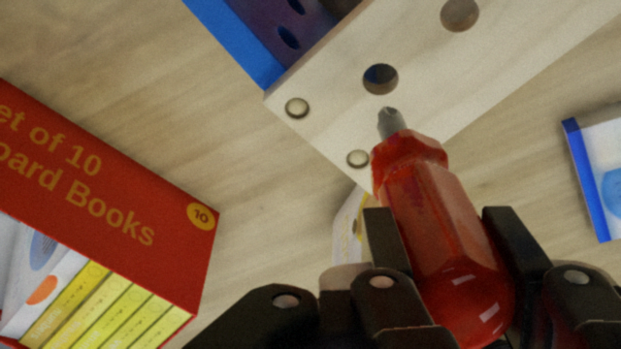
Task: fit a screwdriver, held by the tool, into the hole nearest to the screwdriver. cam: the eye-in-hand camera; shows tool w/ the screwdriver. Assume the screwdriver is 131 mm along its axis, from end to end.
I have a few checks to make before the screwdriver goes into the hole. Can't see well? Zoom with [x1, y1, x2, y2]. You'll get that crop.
[320, 50, 450, 180]
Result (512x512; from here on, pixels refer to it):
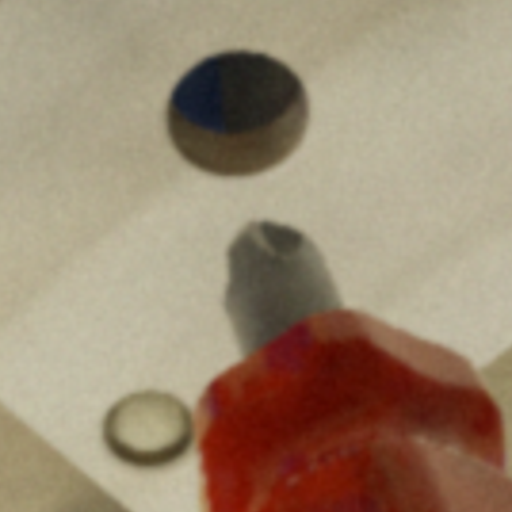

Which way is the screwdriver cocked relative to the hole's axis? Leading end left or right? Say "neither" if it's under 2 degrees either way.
left
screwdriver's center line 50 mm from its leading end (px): (334, 440)
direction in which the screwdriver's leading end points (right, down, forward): [-0.02, -0.41, 0.91]

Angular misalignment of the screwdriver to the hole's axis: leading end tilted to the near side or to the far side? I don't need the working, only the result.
far side
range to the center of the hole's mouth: 28.1 cm
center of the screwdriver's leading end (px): (257, 238)

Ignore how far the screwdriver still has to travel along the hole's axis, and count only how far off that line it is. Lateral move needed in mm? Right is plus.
-0.7 mm
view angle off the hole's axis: 29 degrees
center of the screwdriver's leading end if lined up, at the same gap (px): (248, 222)
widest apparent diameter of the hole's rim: 142 px
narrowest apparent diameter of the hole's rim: 123 px
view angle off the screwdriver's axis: 21 degrees
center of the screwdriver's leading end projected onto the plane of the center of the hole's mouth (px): (246, 130)
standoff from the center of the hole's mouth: 21.5 mm
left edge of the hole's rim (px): (167, 123)
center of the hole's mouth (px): (238, 115)

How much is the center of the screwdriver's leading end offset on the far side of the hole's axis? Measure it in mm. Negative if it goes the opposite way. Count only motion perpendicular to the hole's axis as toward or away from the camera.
1.9

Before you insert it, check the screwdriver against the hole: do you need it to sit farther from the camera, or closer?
Closer
